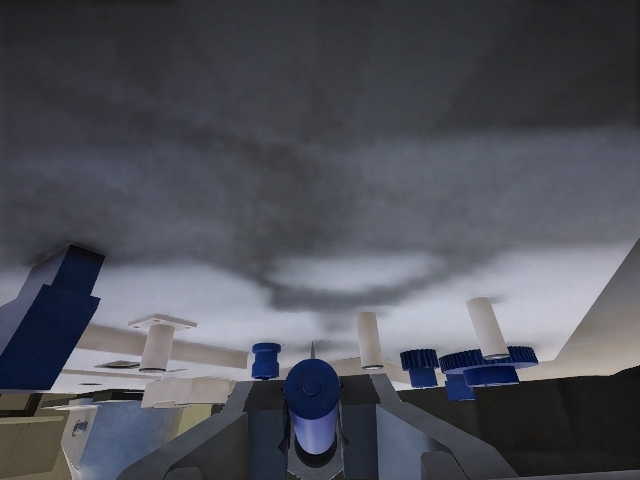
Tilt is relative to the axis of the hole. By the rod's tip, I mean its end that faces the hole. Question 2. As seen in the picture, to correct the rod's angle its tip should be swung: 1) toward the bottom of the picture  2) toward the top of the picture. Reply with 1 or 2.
2
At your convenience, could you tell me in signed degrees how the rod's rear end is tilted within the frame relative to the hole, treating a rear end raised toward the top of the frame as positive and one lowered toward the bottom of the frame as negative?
+13°
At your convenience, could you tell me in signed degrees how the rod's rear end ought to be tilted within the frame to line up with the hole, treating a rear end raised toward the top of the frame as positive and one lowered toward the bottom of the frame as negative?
-13°
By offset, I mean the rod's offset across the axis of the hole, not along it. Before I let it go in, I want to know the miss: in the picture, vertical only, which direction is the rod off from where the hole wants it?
Up
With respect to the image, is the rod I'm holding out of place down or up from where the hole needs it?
up
